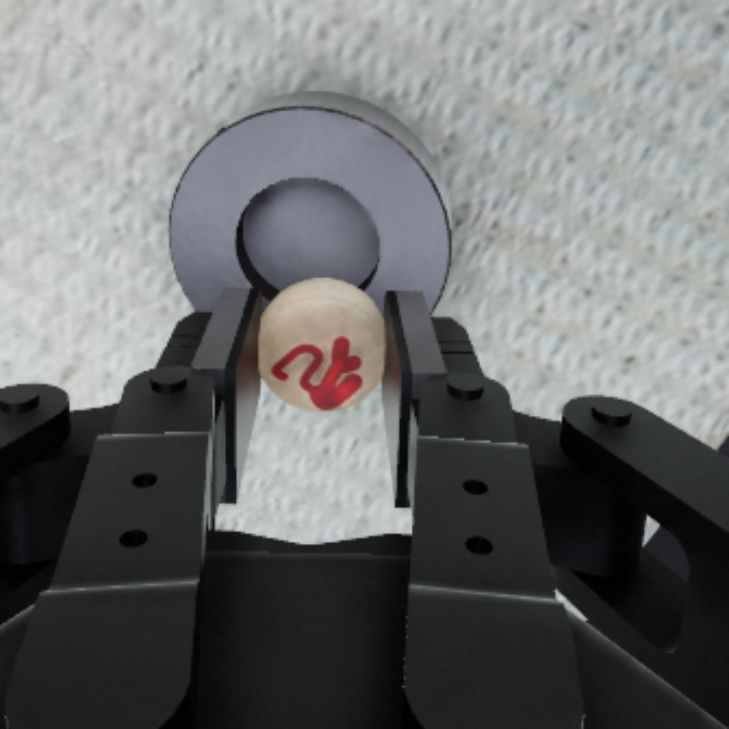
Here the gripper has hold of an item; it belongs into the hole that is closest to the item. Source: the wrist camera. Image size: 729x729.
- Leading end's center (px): (322, 331)
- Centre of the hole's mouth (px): (306, 247)
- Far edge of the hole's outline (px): (285, 309)
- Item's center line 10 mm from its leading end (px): (321, 357)
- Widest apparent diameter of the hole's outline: 146 px
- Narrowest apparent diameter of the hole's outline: 133 px
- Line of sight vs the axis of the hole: 24°
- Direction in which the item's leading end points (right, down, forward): [0.00, -0.33, 0.94]
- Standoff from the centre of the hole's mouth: 7.4 mm
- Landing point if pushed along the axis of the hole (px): (328, 314)
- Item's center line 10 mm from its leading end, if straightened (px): (315, 356)
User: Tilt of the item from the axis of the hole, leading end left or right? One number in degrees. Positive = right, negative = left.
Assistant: -7
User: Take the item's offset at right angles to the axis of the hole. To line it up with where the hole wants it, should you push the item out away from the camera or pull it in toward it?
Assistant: Pull in
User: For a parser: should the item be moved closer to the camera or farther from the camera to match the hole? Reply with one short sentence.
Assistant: It should be moved closer to the camera.
